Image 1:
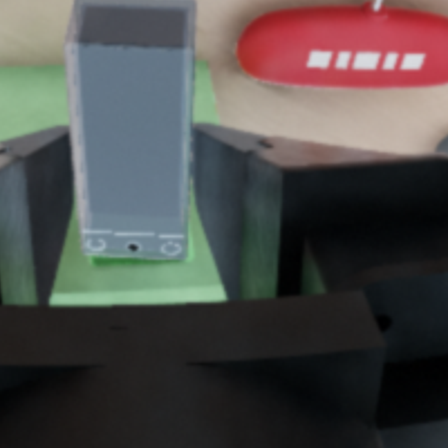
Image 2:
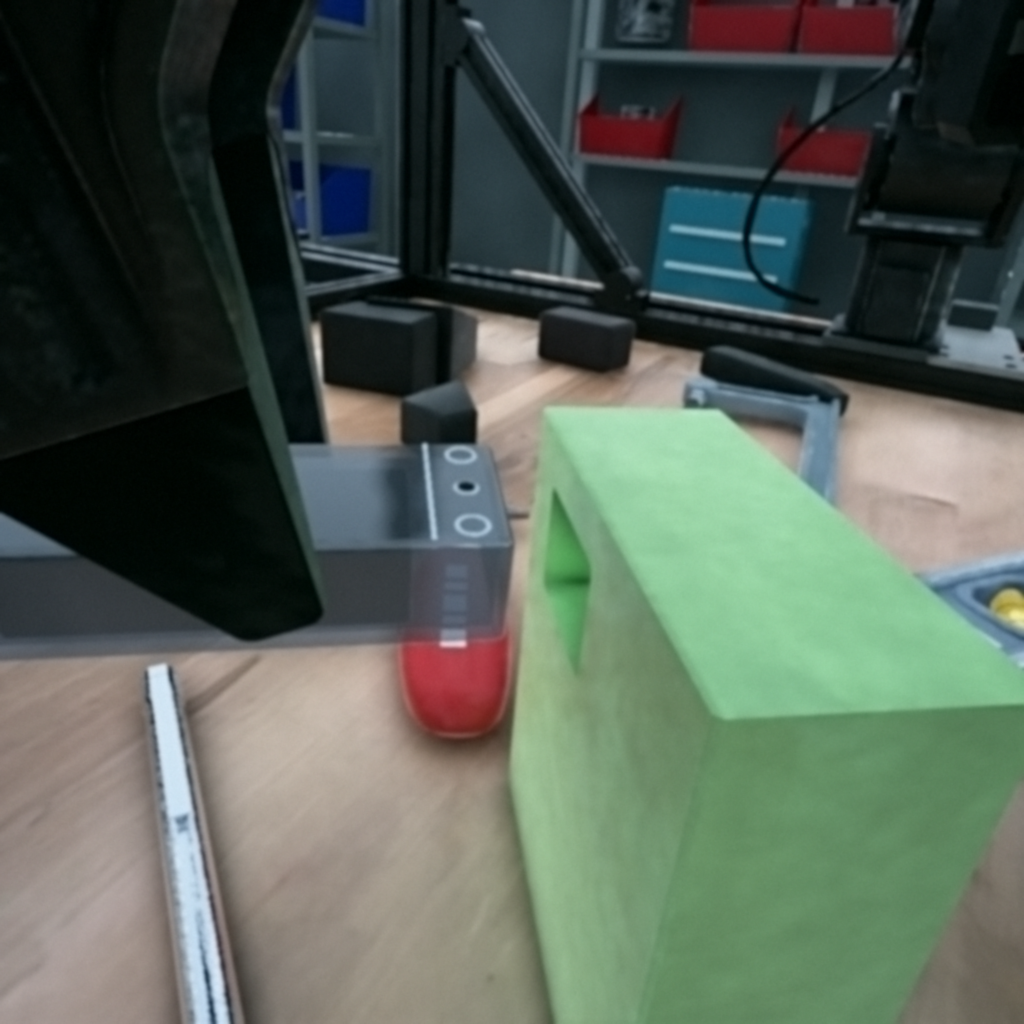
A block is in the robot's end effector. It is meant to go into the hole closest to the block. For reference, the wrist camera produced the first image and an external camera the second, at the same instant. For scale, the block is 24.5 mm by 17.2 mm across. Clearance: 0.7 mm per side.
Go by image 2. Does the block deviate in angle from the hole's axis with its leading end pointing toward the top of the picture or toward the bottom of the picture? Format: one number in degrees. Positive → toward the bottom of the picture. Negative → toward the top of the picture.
-1
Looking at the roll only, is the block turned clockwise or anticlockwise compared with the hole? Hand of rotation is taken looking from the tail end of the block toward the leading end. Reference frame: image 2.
clockwise
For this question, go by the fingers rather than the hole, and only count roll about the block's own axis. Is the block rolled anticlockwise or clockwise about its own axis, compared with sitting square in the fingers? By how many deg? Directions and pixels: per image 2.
6 deg clockwise
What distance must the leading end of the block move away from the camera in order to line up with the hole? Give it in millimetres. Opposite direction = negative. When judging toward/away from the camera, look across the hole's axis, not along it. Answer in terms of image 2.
4.8
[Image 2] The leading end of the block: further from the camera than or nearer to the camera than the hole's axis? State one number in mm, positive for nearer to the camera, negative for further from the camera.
4.8
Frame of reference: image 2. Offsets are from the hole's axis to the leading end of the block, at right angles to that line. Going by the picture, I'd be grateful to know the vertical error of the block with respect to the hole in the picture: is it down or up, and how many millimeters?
Up, 5.7 mm
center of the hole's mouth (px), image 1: (139, 235)
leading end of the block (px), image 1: (136, 232)
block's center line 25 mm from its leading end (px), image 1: (134, 160)
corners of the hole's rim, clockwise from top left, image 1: (87, 209), (186, 204), (195, 260), (89, 266)
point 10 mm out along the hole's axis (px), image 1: (139, 210)
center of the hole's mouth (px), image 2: (564, 576)
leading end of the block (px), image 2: (498, 537)
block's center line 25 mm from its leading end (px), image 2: (316, 541)
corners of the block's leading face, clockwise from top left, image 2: (492, 442), (517, 542), (505, 643), (484, 534)
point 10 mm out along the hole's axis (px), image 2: (498, 577)
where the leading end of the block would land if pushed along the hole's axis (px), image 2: (571, 537)
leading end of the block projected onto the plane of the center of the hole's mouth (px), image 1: (136, 258)
